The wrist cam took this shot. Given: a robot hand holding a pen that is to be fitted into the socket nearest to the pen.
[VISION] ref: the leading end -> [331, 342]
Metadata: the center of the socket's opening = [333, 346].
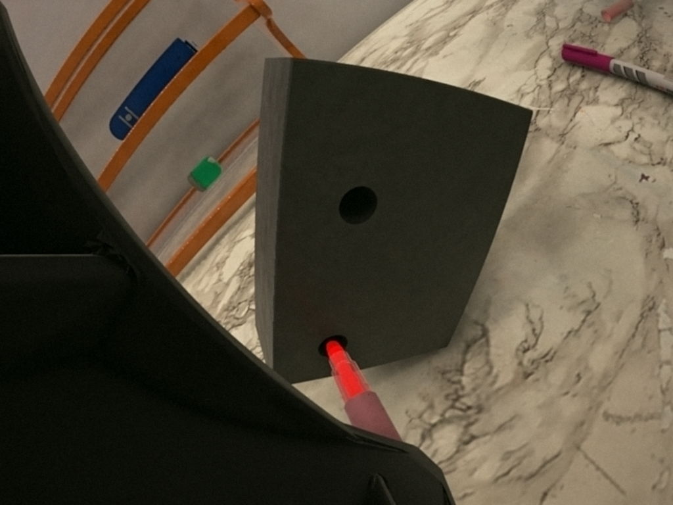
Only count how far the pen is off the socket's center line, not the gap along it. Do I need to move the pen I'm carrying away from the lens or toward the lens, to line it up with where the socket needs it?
I need to move it away from the lens.
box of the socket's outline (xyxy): [318, 334, 347, 356]
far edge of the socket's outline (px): [337, 354]
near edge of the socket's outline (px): [328, 337]
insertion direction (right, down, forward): [-0.35, -0.52, 0.78]
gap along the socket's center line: 3 mm
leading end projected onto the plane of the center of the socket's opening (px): [328, 336]
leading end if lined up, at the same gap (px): [335, 351]
